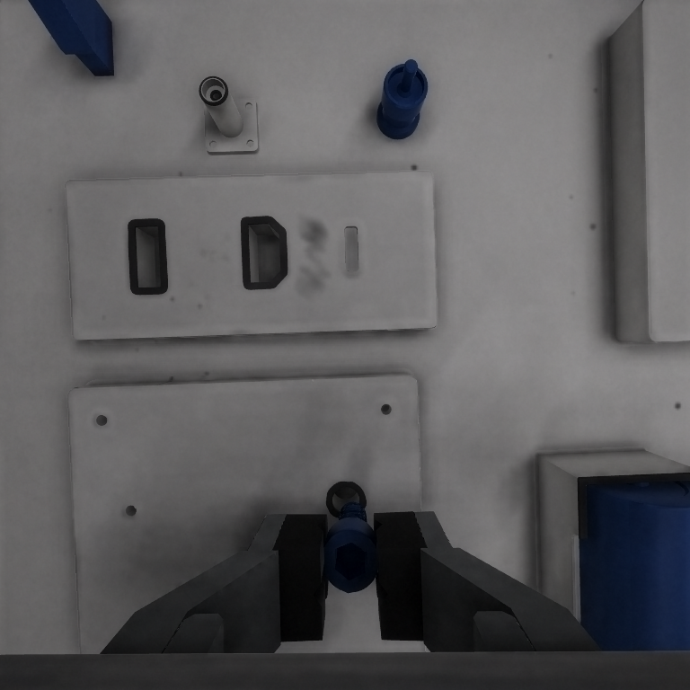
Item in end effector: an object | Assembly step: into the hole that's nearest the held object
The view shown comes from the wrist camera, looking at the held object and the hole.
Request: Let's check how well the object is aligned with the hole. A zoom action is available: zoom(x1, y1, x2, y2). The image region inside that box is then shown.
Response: zoom(270, 470, 420, 620)
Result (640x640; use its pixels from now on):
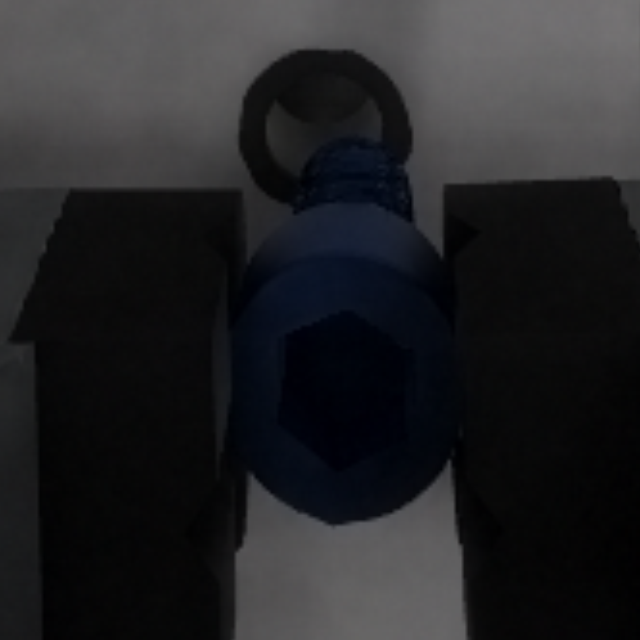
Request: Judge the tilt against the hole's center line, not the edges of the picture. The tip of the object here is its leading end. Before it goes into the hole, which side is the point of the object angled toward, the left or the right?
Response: It's angled toward the right.
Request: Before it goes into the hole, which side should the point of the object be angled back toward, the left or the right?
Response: It should be angled back toward the left.
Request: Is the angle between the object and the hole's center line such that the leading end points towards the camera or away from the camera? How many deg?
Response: Away, 11.1°
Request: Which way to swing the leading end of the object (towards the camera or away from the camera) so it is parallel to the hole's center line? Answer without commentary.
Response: Towards
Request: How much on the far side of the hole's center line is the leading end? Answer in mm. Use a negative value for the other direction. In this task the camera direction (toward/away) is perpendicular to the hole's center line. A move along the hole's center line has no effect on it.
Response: 2.0
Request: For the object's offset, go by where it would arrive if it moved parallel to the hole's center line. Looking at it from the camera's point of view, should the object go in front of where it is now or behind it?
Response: front
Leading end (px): (353, 194)
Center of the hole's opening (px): (324, 131)
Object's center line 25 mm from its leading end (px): (345, 352)
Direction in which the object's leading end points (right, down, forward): [0.04, 0.17, 0.98]
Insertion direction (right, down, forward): [-0.02, -0.02, 1.00]
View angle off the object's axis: 17.6°
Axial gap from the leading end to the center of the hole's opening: 5.4 mm
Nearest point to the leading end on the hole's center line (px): (325, 168)
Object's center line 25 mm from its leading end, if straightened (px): (373, 446)
